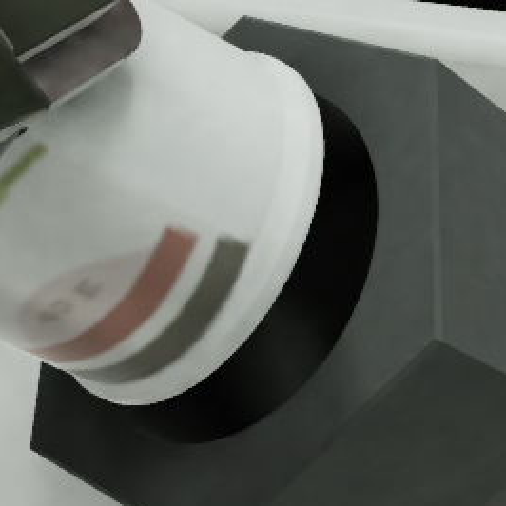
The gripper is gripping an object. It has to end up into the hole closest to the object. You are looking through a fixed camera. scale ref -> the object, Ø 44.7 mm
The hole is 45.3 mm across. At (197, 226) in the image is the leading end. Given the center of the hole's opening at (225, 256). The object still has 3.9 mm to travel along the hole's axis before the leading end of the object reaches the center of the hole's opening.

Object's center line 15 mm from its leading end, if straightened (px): (107, 182)
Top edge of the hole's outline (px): (311, 92)
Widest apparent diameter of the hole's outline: 381 px
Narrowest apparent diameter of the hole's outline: 256 px
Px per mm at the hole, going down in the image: 8.4
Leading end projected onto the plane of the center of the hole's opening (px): (218, 237)

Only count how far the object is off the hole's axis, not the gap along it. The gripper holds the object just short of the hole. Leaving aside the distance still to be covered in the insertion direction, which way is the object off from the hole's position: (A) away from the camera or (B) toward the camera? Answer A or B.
A

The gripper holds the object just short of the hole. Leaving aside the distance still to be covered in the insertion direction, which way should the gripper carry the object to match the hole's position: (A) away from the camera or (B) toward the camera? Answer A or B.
B

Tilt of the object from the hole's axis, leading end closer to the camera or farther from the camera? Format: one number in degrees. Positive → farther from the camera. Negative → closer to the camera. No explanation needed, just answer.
-10

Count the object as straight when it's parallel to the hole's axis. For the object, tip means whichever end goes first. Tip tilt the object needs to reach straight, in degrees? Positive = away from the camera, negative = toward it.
+10°
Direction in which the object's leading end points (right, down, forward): [0.63, 0.45, 0.63]
